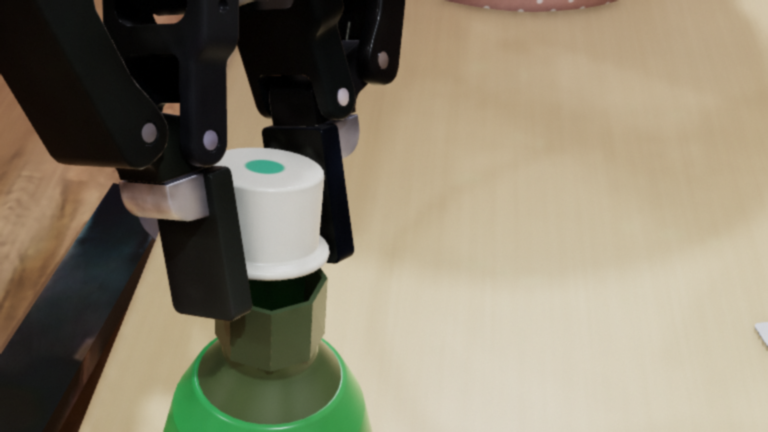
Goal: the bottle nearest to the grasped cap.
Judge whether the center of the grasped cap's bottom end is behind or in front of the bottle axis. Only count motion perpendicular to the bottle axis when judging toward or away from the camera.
Behind
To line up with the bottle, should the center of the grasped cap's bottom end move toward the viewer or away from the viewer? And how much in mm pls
Toward, 2.6 mm
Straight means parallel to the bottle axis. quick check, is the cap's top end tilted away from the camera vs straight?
yes
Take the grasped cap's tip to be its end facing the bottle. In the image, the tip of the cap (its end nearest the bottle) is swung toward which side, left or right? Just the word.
left
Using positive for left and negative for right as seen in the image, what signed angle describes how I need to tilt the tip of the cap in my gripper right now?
-3°
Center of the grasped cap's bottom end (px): (259, 251)
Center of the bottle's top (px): (271, 277)
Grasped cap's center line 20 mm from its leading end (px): (264, 179)
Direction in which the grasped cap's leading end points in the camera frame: [-0.10, 0.92, 0.38]
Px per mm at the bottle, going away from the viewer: 2.4
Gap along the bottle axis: 6.7 mm
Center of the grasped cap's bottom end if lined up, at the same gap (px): (271, 257)
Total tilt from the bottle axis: 14°
